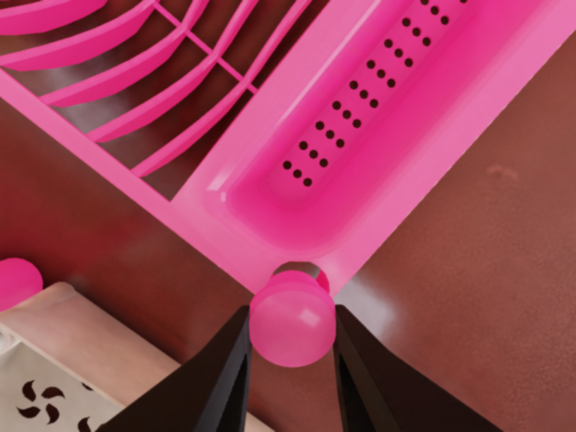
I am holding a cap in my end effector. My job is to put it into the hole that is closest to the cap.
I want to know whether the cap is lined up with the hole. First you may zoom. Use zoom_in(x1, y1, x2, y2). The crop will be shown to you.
zoom_in(210, 230, 360, 380)
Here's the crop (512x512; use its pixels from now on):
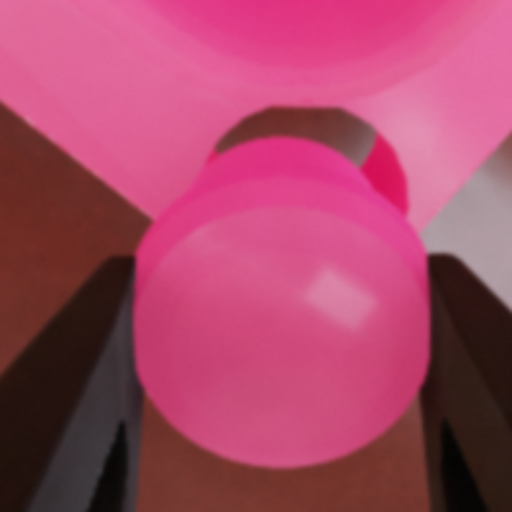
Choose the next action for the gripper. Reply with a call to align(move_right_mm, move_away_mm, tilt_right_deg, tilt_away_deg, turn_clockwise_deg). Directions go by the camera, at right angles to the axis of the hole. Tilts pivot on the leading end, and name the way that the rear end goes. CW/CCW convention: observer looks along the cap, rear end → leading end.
align(2.8, 0.2, 2, -6, 0)
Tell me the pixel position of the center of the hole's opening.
[302, 200]
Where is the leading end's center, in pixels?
[280, 231]
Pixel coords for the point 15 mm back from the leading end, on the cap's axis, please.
[281, 310]
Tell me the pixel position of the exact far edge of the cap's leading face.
[290, 322]
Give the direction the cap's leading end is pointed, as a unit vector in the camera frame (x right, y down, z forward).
[0.01, -0.27, 0.96]
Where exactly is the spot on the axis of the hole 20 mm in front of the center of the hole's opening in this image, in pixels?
[312, 277]
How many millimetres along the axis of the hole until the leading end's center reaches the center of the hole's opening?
8.7 mm
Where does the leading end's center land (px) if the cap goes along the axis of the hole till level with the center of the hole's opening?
[278, 201]
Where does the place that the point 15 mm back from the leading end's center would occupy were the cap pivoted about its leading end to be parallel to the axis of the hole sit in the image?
[285, 294]
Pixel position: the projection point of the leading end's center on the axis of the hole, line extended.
[306, 231]
